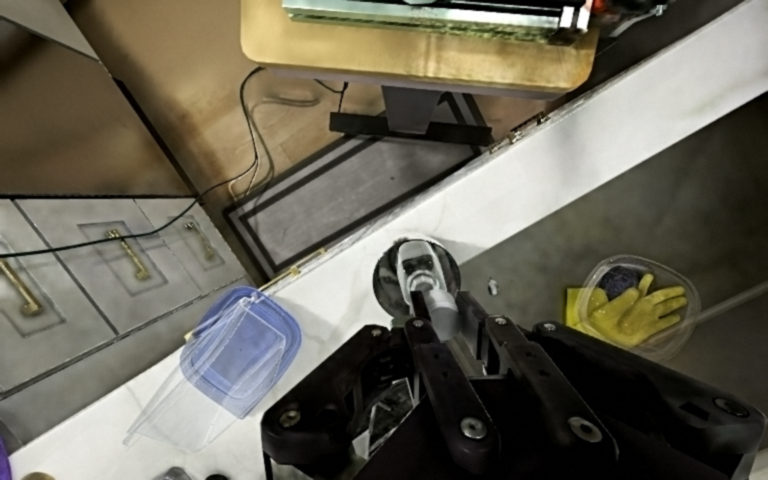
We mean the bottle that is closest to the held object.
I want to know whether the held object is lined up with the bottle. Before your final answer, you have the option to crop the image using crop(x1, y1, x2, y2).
crop(400, 250, 500, 350)
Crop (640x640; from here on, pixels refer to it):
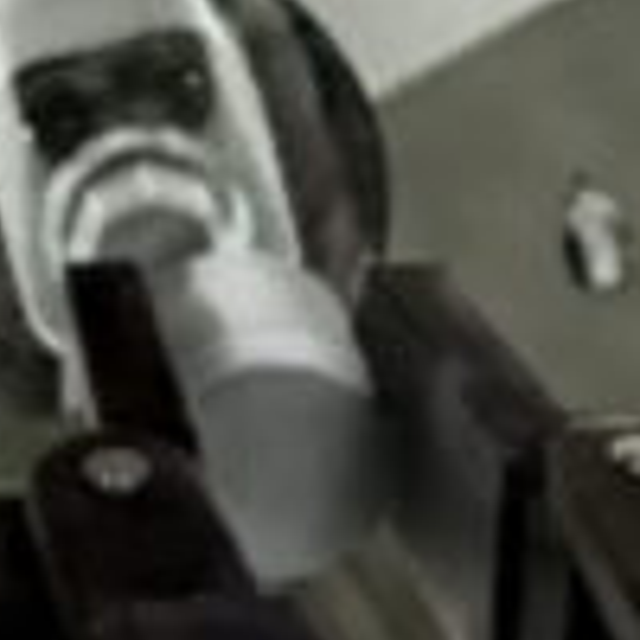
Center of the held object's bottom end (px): (229, 353)
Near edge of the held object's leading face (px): (202, 253)
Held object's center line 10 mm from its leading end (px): (250, 416)
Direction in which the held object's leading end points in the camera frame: [-0.02, -0.35, 0.94]
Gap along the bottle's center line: 23 mm
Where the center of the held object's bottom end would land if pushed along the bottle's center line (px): (204, 272)

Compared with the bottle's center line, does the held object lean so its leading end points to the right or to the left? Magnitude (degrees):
1° left

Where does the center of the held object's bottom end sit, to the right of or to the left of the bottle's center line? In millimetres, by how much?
5 mm right

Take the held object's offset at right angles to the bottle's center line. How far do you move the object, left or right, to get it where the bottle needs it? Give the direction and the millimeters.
5 mm left

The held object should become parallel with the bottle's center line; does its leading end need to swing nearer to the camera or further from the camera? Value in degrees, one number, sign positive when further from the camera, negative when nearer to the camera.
13

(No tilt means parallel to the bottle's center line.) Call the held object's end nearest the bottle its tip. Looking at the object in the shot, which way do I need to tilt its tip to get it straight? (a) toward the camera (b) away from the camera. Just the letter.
b

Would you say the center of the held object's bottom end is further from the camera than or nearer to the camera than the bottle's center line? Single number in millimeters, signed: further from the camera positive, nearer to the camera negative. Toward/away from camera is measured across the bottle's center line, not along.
2

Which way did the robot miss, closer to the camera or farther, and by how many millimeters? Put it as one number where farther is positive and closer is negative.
+2 mm
